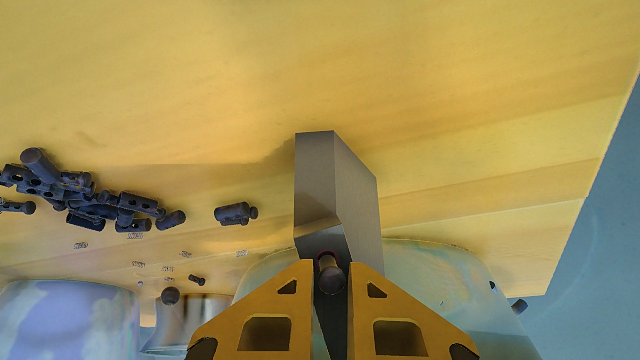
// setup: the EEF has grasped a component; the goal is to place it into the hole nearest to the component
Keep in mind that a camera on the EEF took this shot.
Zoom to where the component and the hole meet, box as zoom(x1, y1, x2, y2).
zoom(270, 220, 370, 320)
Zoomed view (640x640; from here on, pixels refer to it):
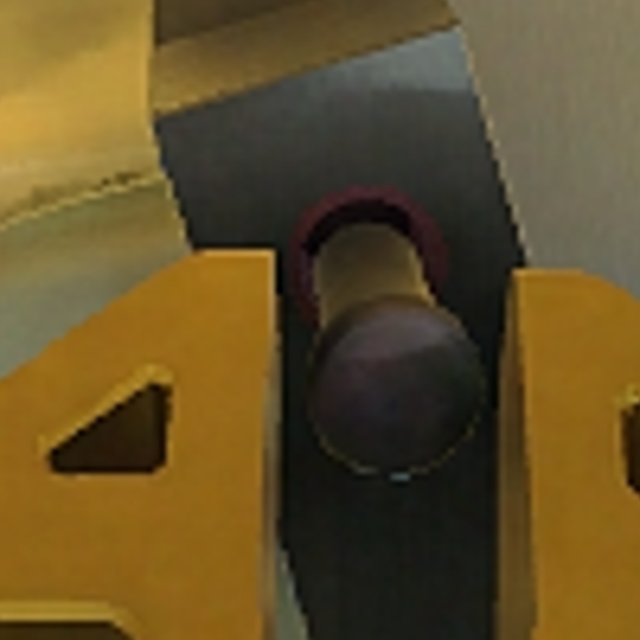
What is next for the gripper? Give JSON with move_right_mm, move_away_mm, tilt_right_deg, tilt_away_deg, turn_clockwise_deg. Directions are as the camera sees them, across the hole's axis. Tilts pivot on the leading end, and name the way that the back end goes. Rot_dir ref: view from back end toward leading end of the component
{"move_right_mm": 0.1, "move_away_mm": 0.2, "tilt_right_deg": 0, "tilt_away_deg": -1, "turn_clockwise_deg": 0}
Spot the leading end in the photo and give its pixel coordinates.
[365, 272]
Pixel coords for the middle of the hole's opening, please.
[366, 264]
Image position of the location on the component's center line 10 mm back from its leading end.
[382, 340]
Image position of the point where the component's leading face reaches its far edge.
[379, 324]
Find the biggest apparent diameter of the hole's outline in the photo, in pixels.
133
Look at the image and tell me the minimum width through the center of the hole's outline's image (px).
128
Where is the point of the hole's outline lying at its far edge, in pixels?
[382, 327]
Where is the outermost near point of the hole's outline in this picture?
[349, 201]
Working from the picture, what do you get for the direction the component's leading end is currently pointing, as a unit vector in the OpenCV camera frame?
[-0.06, -0.09, 0.99]
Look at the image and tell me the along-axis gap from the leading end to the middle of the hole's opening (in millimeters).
2.0
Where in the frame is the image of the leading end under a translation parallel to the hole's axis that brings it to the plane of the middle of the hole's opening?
[362, 260]
